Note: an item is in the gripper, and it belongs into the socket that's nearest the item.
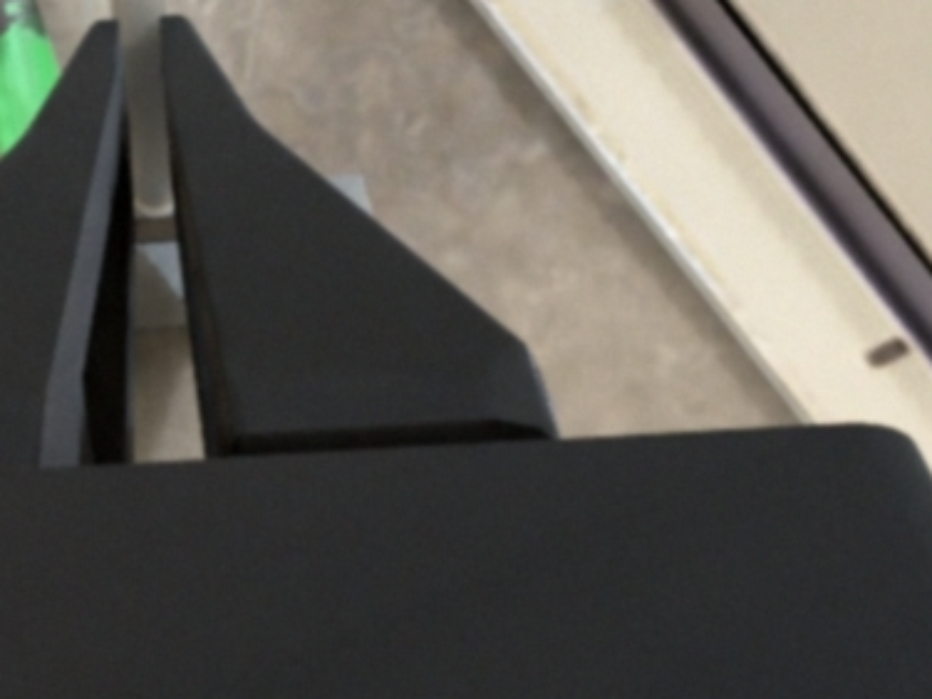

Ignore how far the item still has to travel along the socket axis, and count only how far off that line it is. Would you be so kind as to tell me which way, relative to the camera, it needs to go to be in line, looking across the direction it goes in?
Away from the camera
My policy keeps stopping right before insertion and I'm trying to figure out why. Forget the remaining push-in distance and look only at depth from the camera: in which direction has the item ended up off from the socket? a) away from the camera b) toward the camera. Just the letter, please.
b
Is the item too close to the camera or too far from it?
Too close
